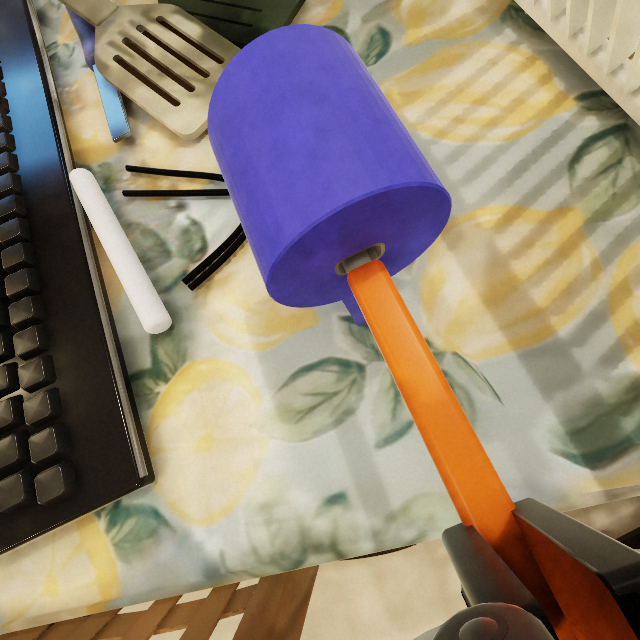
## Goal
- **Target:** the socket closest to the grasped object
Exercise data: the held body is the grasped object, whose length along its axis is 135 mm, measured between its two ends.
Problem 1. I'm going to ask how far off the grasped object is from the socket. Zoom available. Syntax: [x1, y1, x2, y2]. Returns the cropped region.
[270, 210, 440, 380]
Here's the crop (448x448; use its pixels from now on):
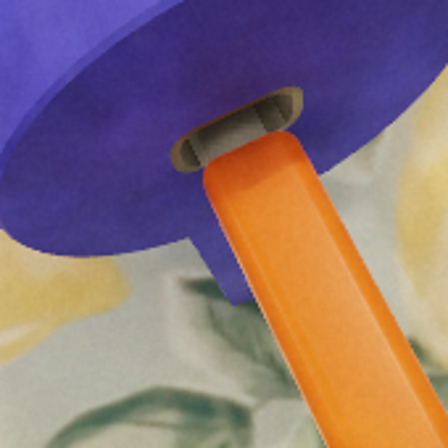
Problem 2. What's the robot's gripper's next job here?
Tilt the grasped object's back end 5 deg away from the camera, pivoting on its leading end. Move the grasped object 1.5 mm toward the camera. Then slide it straight in.
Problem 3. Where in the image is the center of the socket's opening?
[237, 131]
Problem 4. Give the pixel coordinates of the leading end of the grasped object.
[243, 152]
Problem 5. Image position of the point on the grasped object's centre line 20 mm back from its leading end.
[325, 313]
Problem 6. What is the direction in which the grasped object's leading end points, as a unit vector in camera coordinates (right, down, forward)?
[-0.36, -0.86, 0.37]
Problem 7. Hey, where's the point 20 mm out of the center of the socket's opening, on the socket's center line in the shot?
[320, 297]
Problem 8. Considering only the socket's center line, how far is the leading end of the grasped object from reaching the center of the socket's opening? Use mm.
1.8 mm
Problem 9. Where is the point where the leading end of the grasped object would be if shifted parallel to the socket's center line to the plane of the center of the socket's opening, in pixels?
[236, 138]
